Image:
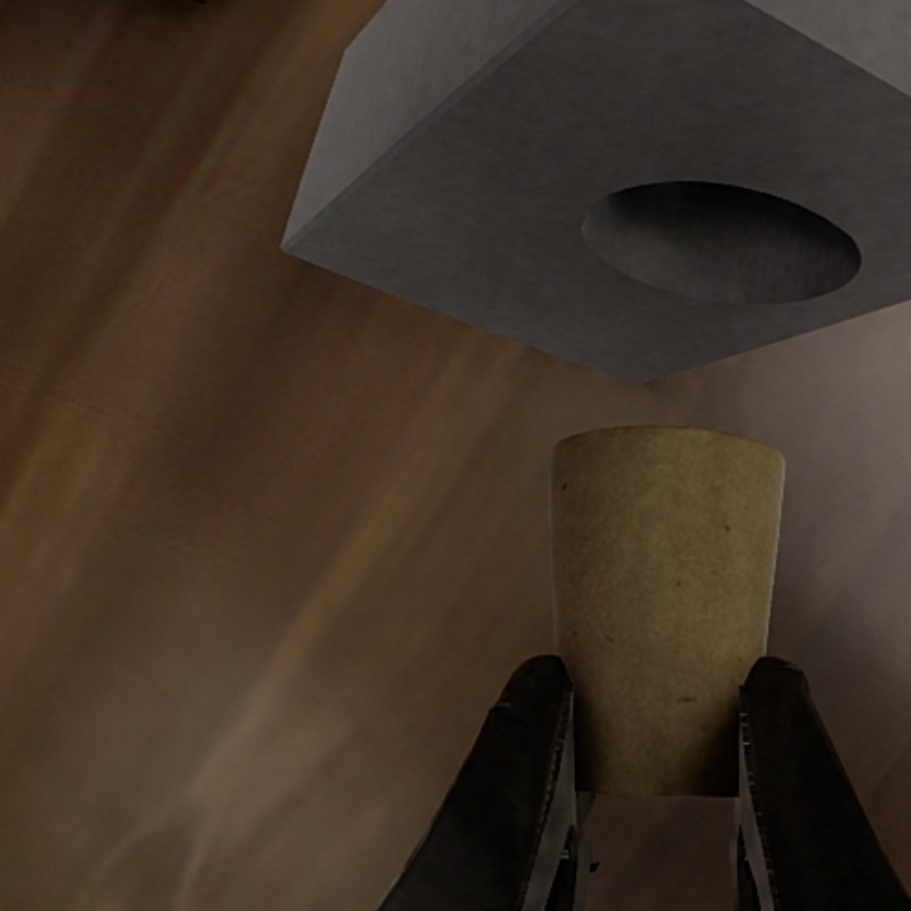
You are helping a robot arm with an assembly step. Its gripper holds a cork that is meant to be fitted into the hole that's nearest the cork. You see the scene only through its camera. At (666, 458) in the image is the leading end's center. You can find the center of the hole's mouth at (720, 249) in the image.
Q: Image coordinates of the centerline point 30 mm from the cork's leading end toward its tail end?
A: (656, 789)

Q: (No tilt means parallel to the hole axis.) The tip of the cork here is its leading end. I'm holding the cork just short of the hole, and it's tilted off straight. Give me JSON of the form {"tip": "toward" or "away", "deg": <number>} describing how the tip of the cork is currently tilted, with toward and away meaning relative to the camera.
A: {"tip": "away", "deg": 2}

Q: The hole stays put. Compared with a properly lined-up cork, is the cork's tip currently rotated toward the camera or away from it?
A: The tip is rotated 2° away from the camera.

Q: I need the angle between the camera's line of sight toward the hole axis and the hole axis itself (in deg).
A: 66 deg

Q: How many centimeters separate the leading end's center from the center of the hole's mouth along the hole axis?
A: 1.95 cm

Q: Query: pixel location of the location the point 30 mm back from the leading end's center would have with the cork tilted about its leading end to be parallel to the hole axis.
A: (616, 785)

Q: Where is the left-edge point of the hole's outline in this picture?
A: (580, 227)

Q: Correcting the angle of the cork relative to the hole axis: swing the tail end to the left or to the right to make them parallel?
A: left

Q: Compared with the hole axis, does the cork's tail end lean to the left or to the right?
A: right

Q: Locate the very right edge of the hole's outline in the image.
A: (859, 269)

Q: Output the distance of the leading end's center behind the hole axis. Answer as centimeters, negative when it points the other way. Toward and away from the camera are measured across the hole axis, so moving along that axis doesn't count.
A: 0.45

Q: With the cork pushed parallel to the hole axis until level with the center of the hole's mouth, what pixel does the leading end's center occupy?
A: (696, 264)
